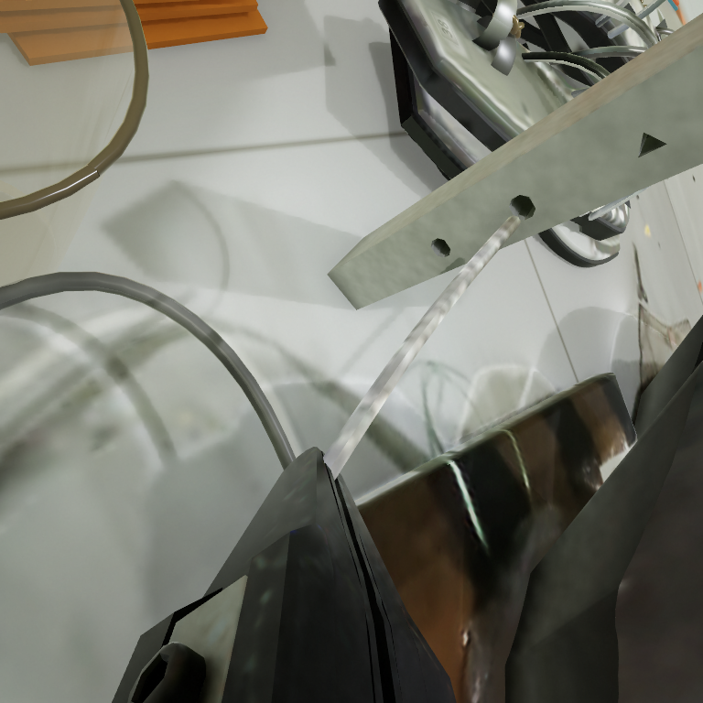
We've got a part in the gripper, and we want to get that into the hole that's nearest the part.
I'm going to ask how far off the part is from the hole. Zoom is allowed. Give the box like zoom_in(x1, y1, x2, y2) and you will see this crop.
zoom_in(430, 150, 590, 310)
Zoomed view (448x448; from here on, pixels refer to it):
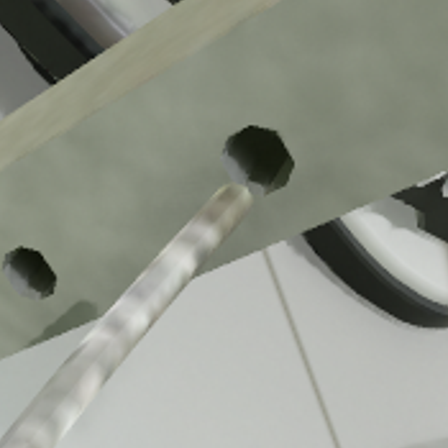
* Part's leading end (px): (234, 199)
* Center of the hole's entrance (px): (256, 161)
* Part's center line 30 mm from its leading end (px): (107, 377)
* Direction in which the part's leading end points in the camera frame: [0.56, -0.67, 0.49]
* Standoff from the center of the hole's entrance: 13.2 mm
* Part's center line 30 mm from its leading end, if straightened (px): (116, 378)
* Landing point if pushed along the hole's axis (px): (277, 135)
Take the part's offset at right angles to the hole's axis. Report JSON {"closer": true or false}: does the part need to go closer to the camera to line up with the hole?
{"closer": false}
